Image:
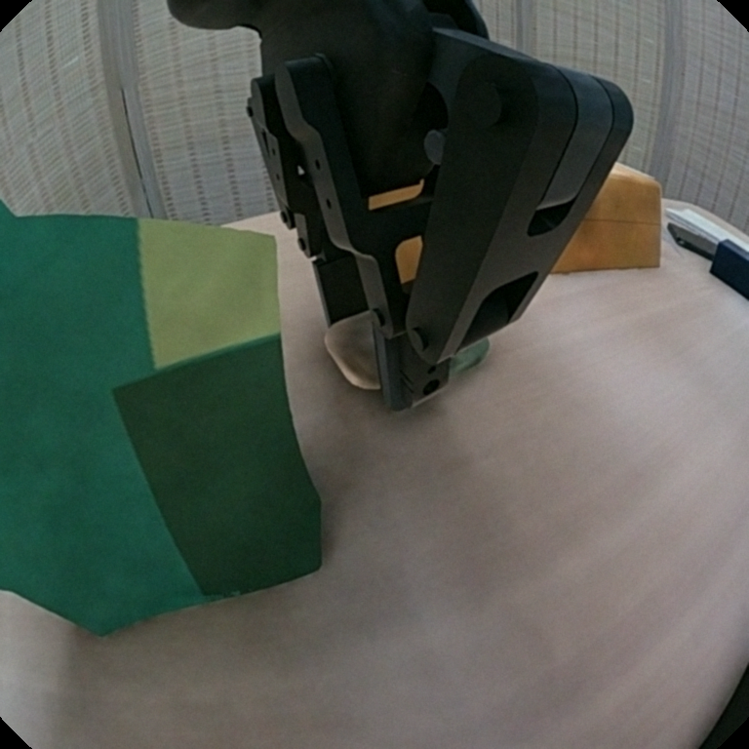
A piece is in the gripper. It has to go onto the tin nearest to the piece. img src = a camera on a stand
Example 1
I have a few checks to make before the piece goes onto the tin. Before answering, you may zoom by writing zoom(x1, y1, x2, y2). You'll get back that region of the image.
zoom(200, 210, 580, 590)
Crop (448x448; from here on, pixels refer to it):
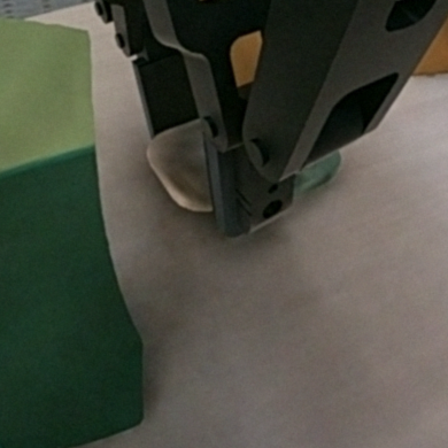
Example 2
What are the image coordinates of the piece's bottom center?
(232,153)
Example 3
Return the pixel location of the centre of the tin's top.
(263,154)
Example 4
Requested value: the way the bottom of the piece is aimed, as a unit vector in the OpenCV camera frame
[0.04, 0.70, 0.71]
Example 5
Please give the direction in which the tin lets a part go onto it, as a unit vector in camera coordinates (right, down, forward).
[0.04, 0.71, 0.70]
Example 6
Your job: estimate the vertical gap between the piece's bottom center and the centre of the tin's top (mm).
5.4
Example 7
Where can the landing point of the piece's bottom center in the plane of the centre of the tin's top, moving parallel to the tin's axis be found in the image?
(232,165)
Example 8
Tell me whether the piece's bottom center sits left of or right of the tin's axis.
left
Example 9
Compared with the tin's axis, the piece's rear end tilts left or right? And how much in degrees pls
0°
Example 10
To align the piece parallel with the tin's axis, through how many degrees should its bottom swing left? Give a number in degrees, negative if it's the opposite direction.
0
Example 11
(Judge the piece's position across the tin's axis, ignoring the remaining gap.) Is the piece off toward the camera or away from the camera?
toward the camera
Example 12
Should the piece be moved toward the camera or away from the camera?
away from the camera
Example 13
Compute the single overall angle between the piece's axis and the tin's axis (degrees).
1
